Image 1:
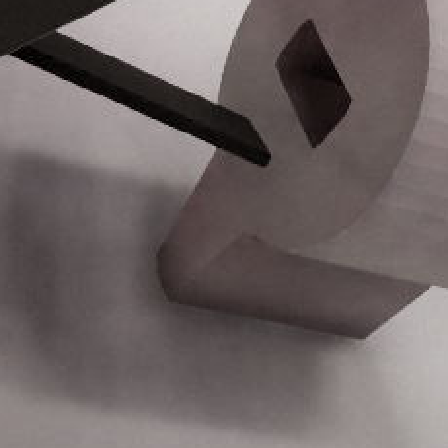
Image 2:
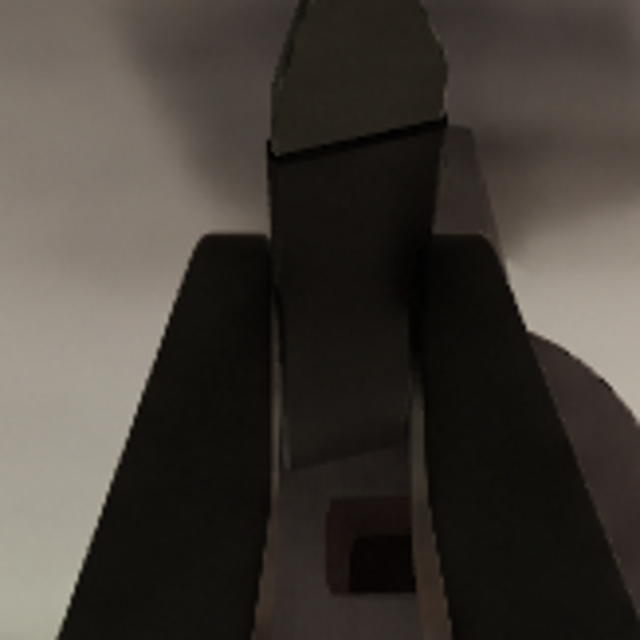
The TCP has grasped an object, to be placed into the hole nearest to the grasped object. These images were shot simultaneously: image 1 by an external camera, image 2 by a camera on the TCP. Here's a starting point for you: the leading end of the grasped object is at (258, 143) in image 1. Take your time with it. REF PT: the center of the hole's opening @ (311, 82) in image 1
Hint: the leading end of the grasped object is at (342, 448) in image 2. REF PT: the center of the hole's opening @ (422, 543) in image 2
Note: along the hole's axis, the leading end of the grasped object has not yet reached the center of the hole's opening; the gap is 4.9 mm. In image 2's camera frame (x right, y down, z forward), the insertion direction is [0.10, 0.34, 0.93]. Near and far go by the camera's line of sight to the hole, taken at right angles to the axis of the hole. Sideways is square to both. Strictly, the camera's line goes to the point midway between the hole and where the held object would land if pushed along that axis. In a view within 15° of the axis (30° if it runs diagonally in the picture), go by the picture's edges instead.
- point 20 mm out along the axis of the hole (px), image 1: (150, 33)
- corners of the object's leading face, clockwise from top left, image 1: (250, 118), (274, 156), (266, 169), (243, 130)
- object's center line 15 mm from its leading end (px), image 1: (134, 87)
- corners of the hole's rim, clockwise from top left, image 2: (325, 498), (520, 491), (521, 590), (324, 595)
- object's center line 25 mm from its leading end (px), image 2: (347, 346)
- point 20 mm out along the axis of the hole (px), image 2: (383, 464)
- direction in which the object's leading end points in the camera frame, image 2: [-0.07, 0.30, 0.95]
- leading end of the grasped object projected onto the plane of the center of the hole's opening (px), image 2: (353, 467)
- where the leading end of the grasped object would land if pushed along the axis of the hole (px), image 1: (296, 153)

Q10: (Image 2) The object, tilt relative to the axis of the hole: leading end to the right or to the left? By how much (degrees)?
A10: 7 deg left

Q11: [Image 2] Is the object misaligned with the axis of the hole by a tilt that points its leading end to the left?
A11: yes

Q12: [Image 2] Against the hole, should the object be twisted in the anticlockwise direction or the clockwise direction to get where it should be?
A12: clockwise

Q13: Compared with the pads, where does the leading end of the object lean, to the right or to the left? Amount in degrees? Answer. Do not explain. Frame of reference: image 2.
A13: 0 deg

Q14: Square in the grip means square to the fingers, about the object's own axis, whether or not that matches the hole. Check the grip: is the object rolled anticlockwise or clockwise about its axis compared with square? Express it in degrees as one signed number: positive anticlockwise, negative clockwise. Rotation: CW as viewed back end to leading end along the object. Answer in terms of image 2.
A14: 13

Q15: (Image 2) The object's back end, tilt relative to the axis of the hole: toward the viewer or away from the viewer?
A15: toward

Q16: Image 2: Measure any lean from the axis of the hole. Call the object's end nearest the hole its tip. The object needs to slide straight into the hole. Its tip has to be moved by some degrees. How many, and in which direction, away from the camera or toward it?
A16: 7 degrees, toward the camera.

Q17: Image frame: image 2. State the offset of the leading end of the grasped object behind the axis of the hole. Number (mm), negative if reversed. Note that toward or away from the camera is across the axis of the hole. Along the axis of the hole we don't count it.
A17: 7.4

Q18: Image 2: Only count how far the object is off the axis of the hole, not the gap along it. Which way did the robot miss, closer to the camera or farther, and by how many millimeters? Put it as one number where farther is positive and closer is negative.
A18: +7.4 mm

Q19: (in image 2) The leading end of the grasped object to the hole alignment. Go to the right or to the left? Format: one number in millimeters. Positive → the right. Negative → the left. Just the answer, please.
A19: 1.9

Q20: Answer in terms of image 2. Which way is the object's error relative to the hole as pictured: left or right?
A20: Left

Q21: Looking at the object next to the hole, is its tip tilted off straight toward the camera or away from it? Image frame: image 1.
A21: Its tip is tilted off toward the camera.
